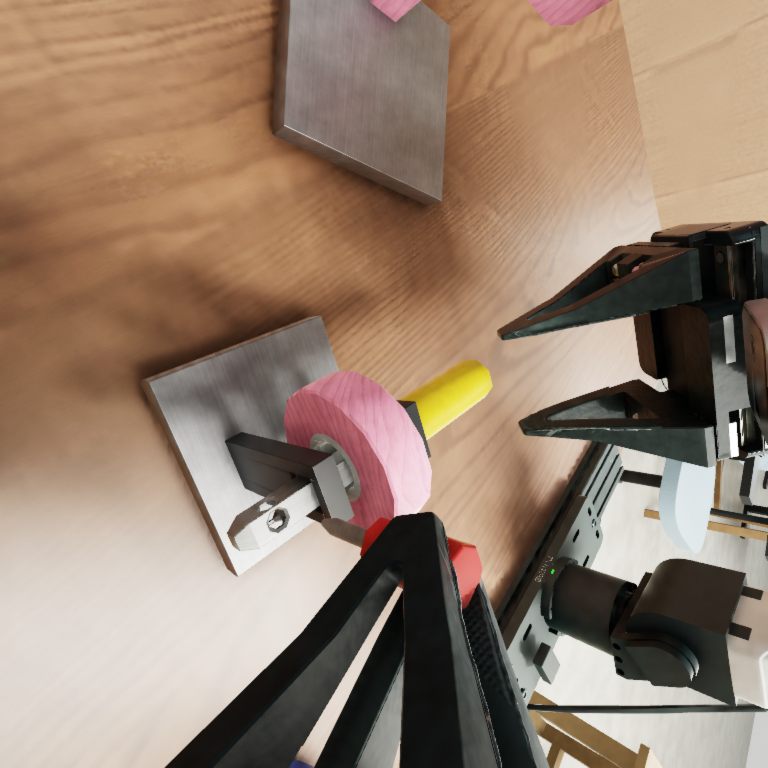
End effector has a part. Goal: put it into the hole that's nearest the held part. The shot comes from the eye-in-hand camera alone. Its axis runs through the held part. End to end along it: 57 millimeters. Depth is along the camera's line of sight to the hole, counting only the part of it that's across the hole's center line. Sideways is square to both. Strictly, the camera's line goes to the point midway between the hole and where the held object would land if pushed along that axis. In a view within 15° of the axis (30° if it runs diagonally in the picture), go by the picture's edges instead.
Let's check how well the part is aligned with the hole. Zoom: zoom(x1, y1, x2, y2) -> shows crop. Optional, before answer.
zoom(260, 430, 420, 590)
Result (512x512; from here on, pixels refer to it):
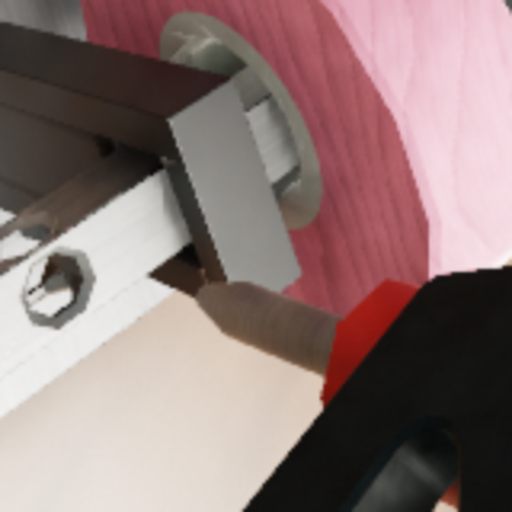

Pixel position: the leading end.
(204, 295)

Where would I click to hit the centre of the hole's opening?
(58, 287)

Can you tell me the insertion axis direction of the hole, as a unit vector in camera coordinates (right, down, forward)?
[-0.66, -0.02, 0.75]

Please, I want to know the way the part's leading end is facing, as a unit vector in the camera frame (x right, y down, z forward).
[-0.68, 0.00, 0.73]

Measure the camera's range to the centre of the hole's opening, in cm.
17.5 cm

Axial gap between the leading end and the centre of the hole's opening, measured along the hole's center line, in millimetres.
24.3 mm

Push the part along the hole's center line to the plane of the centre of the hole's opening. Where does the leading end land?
(86, 242)

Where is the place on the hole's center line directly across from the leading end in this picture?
(175, 347)
